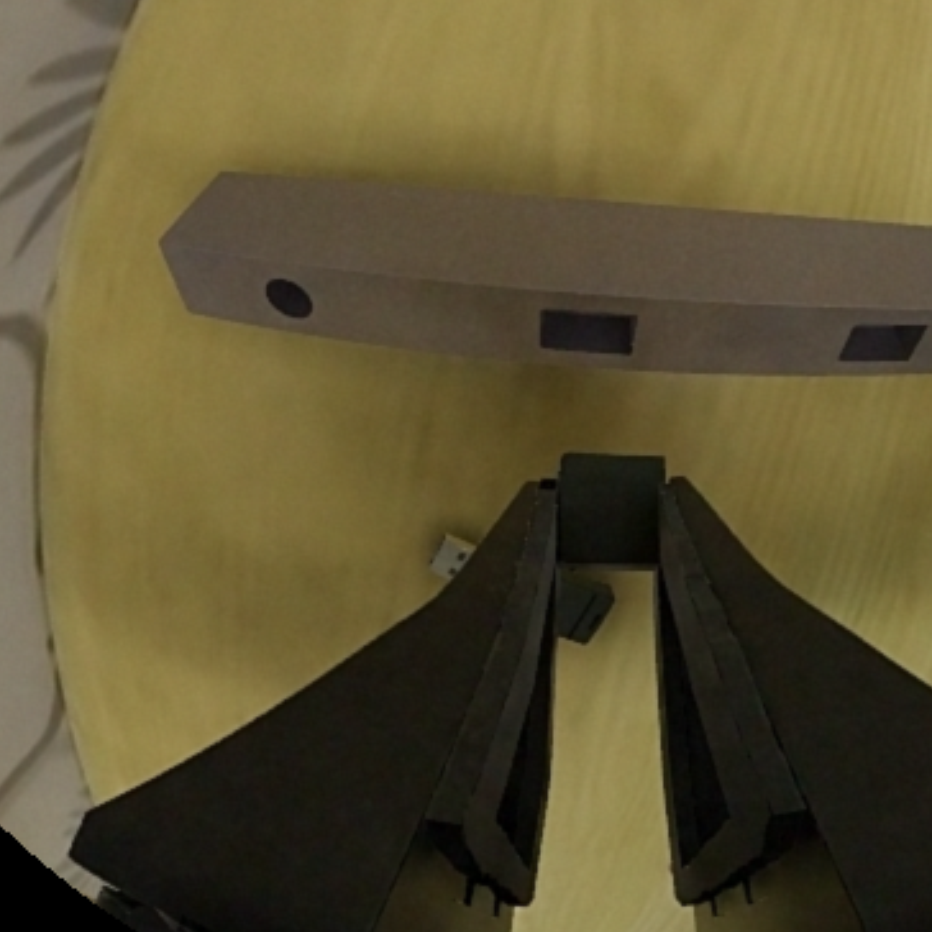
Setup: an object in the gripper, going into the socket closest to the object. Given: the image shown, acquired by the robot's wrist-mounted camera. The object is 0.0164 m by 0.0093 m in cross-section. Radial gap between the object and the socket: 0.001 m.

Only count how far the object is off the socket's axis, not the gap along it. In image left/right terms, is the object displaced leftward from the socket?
No

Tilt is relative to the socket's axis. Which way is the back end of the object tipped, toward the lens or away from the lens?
Away from the lens

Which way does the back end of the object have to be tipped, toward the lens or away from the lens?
Toward the lens

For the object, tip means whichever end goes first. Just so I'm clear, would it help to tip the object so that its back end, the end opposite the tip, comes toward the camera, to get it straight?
Yes
